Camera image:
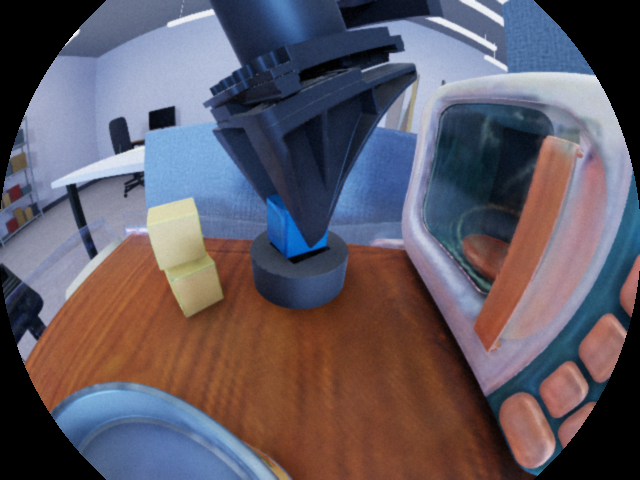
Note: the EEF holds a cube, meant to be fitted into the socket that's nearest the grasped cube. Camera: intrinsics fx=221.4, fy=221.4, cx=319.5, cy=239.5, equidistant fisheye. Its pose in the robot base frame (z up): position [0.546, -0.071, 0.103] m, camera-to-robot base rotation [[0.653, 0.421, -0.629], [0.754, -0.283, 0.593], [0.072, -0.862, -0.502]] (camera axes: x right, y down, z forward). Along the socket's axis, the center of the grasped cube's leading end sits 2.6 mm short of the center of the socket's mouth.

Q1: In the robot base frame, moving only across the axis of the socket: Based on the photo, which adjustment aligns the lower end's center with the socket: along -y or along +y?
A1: +y
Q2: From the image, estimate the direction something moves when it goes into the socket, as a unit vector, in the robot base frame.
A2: [0.00, 0.00, -1.00]
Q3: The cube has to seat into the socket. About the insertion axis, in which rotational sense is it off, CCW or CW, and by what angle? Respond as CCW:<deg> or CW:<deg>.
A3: CW:6.3
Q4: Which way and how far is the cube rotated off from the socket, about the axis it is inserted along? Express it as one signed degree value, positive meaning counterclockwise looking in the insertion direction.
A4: -6.3°
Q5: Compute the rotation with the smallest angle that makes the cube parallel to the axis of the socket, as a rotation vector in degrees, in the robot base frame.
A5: [0, 0, 0]
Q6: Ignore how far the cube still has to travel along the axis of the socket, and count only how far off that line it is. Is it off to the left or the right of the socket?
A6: left
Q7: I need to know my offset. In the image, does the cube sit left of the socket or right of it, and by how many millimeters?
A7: Left of it, 2.3 mm
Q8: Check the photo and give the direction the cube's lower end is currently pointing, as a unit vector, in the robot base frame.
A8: [0.00, 0.00, -1.00]
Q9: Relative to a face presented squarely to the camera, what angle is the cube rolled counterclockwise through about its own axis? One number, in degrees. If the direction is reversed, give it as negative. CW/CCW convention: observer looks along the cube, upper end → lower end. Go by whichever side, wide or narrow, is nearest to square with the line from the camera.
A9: +29.7
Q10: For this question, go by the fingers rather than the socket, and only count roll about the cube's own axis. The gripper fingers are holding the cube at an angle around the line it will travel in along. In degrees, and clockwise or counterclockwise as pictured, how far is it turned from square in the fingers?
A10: 5.3 degrees, clockwise
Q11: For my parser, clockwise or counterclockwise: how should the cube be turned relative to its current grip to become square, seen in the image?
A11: counterclockwise
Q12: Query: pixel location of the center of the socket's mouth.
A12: (299, 245)
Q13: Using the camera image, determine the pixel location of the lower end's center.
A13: (296, 242)
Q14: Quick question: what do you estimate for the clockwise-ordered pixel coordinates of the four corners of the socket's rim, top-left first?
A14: (268, 242), (304, 230), (331, 248), (293, 264)
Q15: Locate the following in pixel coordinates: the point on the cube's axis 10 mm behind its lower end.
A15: (296, 228)
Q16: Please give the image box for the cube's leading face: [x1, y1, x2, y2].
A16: [266, 228, 327, 259]
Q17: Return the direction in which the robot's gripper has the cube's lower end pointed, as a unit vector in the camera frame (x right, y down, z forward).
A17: [-0.07, 0.86, 0.50]
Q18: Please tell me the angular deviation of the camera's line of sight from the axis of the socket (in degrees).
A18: 58.1
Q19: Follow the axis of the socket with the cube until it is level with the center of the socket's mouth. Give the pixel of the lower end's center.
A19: (296, 245)
